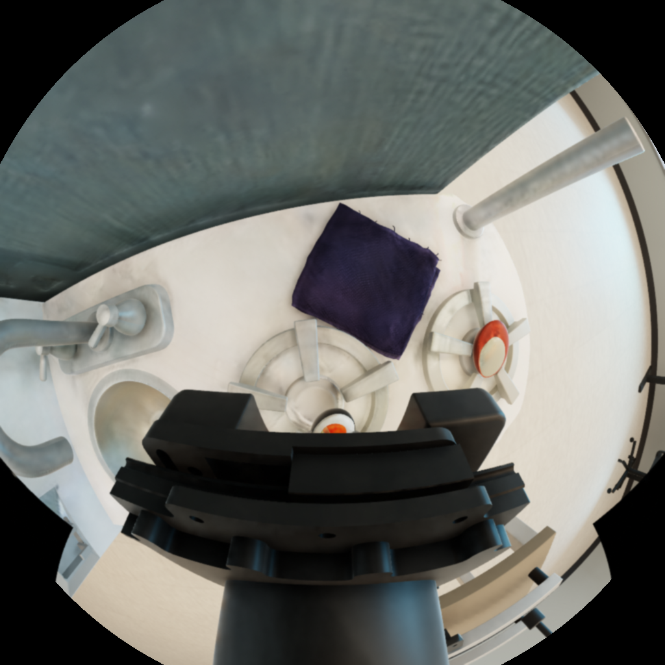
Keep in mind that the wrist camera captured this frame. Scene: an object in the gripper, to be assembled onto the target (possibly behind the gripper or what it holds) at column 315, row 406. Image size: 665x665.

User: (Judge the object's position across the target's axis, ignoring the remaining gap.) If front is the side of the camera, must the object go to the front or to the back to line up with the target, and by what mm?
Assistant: To the front, 11 mm.
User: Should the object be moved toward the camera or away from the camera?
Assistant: toward the camera
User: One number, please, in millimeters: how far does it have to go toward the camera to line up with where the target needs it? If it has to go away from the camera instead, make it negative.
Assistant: +11 mm
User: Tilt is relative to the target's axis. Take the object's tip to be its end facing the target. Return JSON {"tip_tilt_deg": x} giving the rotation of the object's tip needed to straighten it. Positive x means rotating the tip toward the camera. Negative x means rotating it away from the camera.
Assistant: {"tip_tilt_deg": 10}
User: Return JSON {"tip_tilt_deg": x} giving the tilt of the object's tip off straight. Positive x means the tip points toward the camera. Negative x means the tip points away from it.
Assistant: {"tip_tilt_deg": -10}
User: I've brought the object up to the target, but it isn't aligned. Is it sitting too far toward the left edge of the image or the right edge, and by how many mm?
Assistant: The right edge, 6 mm
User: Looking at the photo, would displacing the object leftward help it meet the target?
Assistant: Yes
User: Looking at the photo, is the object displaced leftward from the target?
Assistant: No
